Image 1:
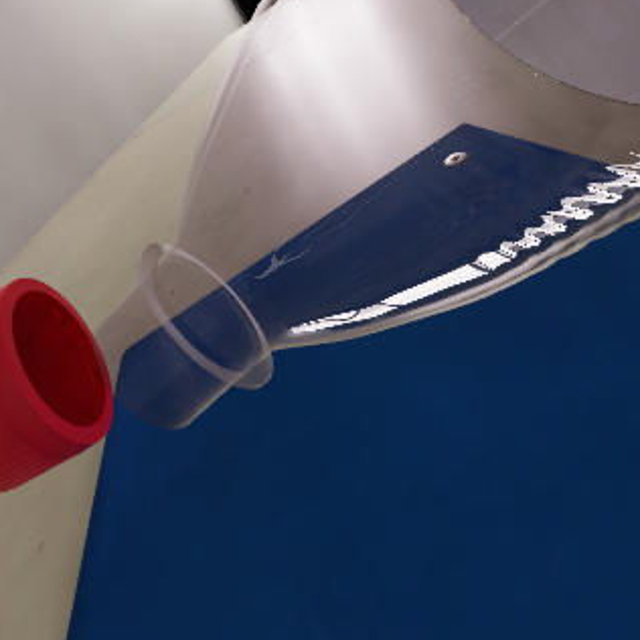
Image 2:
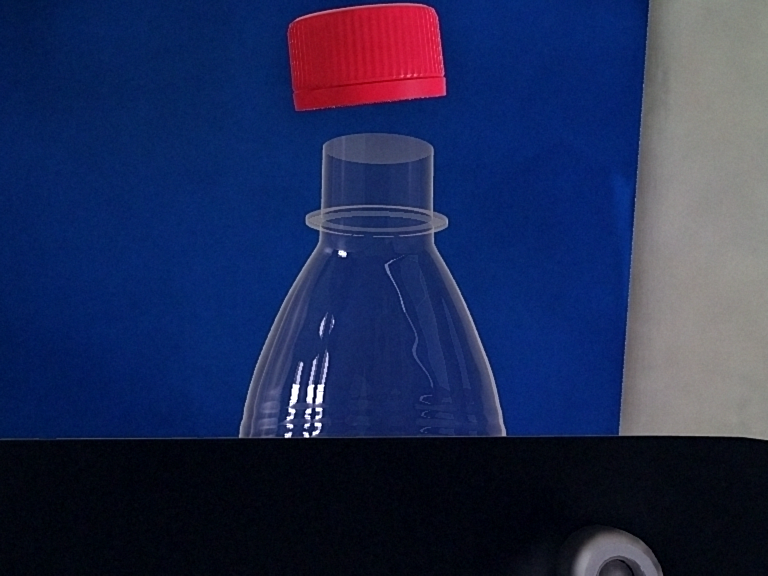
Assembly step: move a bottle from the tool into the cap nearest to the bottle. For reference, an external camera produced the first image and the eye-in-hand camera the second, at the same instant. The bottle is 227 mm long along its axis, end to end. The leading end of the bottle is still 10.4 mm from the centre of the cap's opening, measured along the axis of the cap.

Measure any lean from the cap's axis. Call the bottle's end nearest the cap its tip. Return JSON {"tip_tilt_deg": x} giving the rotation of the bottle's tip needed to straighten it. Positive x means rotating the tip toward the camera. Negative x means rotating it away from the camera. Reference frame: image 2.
{"tip_tilt_deg": 19}
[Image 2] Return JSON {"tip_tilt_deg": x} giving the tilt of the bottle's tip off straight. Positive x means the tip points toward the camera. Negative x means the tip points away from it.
{"tip_tilt_deg": -19}
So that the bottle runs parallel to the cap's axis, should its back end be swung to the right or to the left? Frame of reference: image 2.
Right
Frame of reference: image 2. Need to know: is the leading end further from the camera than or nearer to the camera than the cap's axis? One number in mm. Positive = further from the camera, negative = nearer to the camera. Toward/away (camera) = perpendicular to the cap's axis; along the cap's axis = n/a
+12
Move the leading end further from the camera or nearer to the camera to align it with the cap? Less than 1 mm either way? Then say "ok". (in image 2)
Nearer
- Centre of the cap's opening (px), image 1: [63, 354]
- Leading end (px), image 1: [148, 366]
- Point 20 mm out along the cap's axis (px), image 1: [160, 297]
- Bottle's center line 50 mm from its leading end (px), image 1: [343, 178]
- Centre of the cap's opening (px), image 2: [370, 102]
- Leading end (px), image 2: [378, 149]
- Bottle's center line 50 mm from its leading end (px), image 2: [374, 369]
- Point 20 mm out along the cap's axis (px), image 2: [380, 197]
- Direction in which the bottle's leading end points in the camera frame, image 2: [0.02, -1.00, 0.10]
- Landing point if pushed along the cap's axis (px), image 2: [373, 102]
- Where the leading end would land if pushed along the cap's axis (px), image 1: [101, 394]
